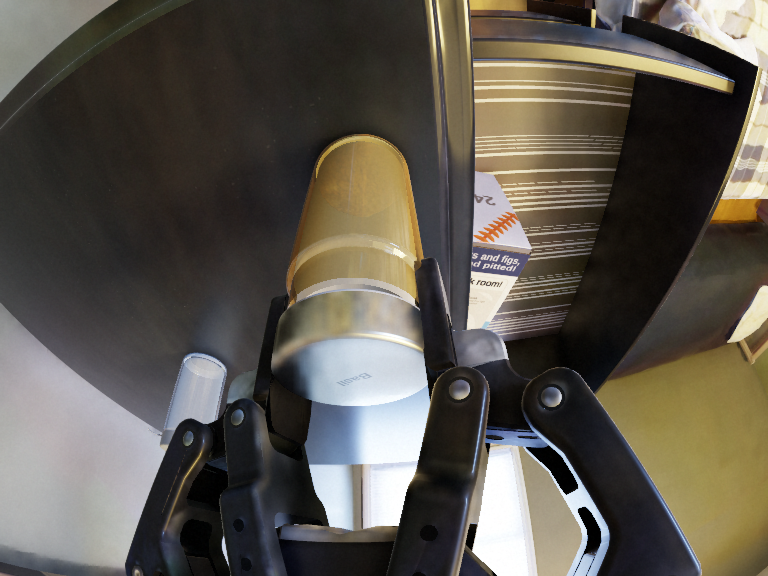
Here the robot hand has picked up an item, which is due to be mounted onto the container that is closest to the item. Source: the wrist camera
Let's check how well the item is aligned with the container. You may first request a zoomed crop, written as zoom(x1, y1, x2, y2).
zoom(250, 210, 470, 430)
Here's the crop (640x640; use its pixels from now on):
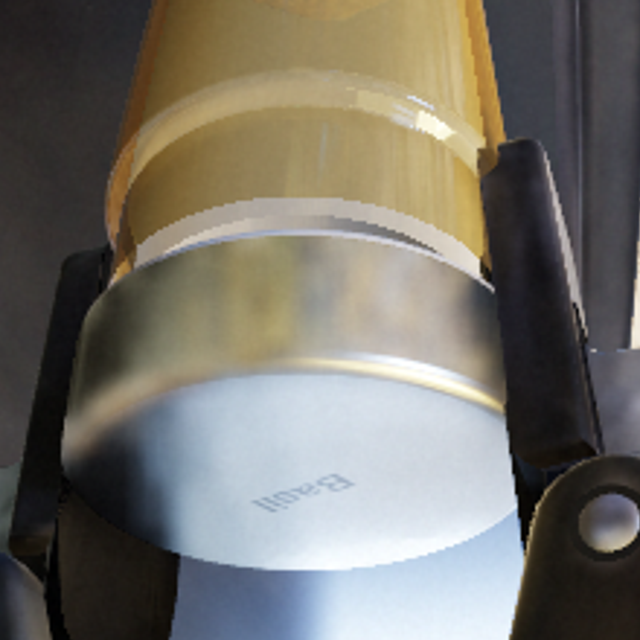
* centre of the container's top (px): (308, 248)
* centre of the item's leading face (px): (302, 370)
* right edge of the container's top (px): (508, 254)
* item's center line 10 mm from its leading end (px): (302, 461)
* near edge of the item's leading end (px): (306, 225)
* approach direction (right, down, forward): [-0.03, -0.74, 0.67]
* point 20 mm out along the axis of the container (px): (303, 413)
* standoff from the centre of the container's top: 12.7 mm
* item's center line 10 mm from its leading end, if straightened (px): (299, 459)
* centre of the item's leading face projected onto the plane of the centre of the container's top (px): (305, 270)

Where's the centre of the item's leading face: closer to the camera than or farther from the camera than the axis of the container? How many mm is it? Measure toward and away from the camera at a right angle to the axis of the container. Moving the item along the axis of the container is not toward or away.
3.7 mm farther

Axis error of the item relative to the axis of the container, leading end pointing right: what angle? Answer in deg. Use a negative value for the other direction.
-1.4

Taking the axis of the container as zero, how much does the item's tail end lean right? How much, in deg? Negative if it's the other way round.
+1.4
